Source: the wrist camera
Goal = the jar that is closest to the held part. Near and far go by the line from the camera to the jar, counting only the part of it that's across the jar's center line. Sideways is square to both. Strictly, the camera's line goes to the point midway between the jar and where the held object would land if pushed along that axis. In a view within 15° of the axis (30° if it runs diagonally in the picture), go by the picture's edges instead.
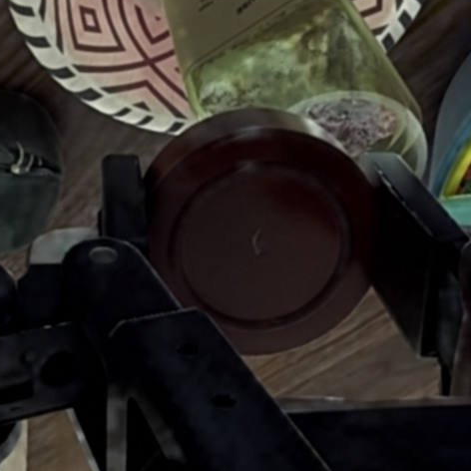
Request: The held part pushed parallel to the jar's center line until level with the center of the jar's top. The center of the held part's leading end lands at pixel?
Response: (232, 171)

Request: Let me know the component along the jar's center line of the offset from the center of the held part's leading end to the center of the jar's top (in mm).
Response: 15.8 mm

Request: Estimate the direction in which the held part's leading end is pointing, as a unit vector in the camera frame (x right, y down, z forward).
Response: [-0.01, -0.32, 0.95]

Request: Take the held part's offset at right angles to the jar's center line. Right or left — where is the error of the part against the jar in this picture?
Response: Left

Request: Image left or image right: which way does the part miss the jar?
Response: Image left

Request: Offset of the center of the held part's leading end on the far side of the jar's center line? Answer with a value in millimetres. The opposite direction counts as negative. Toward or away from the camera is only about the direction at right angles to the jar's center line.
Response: -8.8

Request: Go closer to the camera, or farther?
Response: Farther.

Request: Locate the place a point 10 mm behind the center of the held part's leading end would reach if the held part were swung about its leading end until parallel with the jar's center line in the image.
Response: (258, 254)

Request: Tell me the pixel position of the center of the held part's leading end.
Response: (247, 219)

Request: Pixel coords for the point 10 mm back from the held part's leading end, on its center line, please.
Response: (258, 243)

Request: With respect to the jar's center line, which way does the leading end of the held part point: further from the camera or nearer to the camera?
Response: further

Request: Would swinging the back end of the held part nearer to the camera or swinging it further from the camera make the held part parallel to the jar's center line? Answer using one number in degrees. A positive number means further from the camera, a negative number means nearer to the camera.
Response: 13

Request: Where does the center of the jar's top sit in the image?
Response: (334, 169)

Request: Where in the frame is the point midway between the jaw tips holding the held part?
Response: (241, 198)
